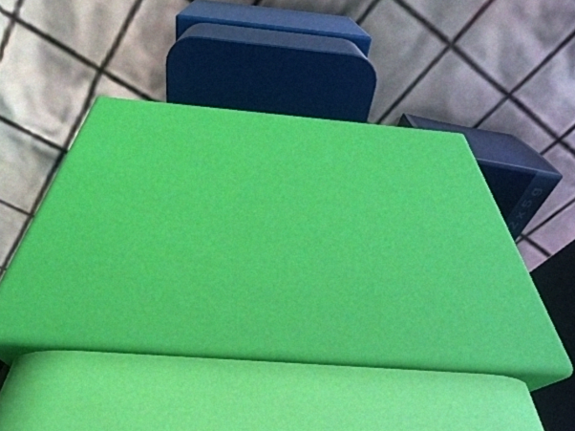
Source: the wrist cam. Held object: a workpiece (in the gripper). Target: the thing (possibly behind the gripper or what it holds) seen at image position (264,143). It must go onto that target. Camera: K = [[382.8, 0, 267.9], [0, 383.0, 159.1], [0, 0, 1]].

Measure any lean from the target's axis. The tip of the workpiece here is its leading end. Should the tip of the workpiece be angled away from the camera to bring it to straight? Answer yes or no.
yes
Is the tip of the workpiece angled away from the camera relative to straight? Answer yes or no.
no
